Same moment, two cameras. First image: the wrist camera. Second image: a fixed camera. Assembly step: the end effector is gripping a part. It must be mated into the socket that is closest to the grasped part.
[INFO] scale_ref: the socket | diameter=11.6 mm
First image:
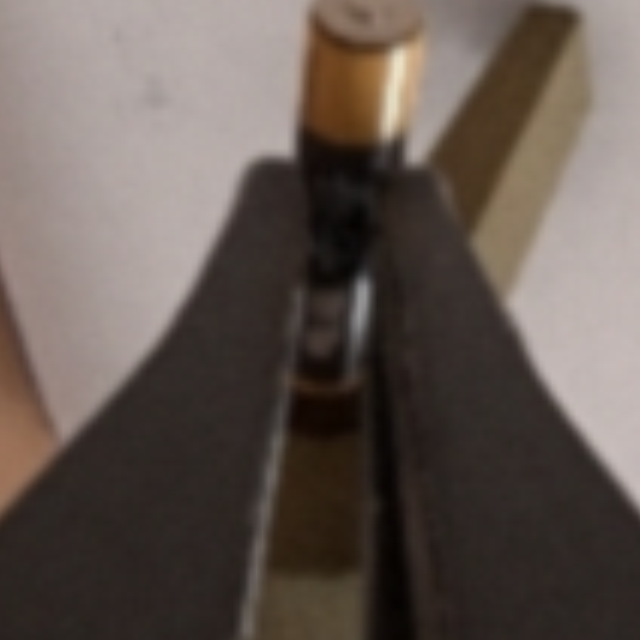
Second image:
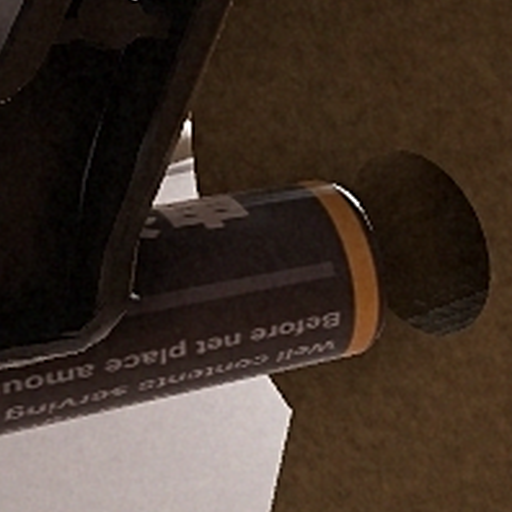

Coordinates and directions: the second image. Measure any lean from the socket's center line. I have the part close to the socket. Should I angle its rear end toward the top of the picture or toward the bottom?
Bottom
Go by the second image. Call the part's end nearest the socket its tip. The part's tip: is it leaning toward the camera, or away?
toward
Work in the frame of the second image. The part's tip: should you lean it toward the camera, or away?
away
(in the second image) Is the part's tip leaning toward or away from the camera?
It's leaning toward the camera.
